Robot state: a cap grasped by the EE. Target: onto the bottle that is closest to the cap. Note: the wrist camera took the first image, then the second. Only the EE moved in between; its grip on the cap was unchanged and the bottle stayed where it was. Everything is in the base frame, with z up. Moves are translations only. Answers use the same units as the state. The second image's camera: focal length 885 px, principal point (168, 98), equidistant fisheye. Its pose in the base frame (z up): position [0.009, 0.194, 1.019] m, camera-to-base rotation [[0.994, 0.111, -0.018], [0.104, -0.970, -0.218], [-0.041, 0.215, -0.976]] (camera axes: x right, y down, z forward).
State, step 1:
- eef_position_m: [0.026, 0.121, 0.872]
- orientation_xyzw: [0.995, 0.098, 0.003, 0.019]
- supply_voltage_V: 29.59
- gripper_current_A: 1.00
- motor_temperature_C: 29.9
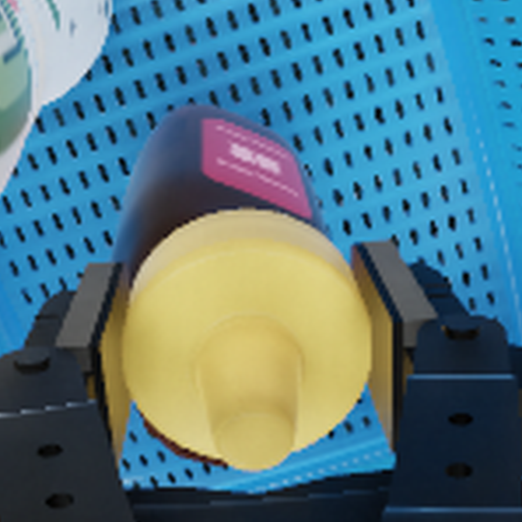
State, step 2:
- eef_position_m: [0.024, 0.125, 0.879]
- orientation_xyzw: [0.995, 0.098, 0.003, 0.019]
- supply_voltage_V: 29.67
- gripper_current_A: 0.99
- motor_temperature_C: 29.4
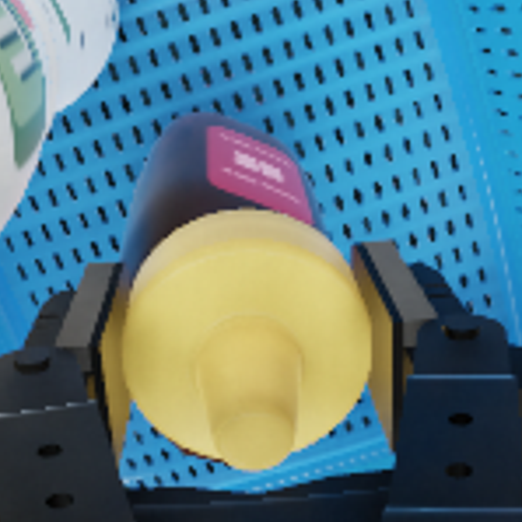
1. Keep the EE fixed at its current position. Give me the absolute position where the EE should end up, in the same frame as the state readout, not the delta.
[0.024, 0.125, 0.879]
